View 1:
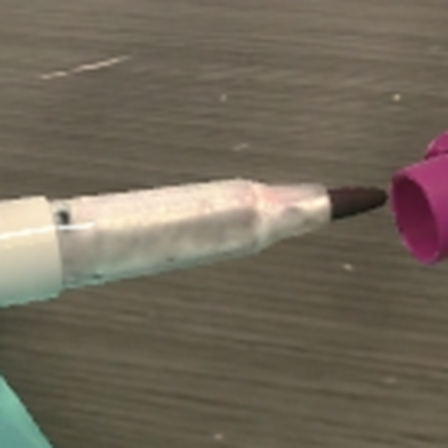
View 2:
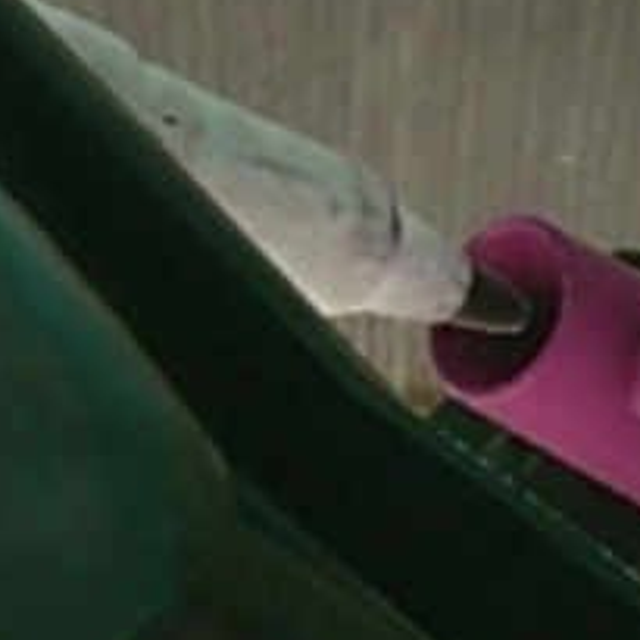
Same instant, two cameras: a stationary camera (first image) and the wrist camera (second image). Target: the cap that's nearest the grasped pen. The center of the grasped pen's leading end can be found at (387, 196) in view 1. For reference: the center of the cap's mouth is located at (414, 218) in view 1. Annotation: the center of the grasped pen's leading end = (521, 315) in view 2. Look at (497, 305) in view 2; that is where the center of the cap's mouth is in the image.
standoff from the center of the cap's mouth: 0.1 cm
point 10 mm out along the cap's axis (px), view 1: (331, 247)
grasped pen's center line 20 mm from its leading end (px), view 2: (288, 219)

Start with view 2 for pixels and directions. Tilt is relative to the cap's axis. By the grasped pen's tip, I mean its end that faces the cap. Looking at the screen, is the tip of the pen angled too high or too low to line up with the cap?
Too high

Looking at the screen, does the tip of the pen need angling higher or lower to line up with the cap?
Lower
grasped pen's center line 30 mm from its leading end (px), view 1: (115, 236)
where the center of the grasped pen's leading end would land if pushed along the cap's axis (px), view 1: (398, 192)
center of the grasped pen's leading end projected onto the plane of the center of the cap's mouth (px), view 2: (538, 325)

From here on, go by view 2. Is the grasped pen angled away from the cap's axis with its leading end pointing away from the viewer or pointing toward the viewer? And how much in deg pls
away, 8 deg

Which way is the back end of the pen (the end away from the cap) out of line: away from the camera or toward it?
Toward it
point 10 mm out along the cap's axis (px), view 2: (376, 236)

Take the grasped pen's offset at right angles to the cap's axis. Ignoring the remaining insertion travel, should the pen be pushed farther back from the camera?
Yes.

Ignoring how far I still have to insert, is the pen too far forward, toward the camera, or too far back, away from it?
It's too far forward.
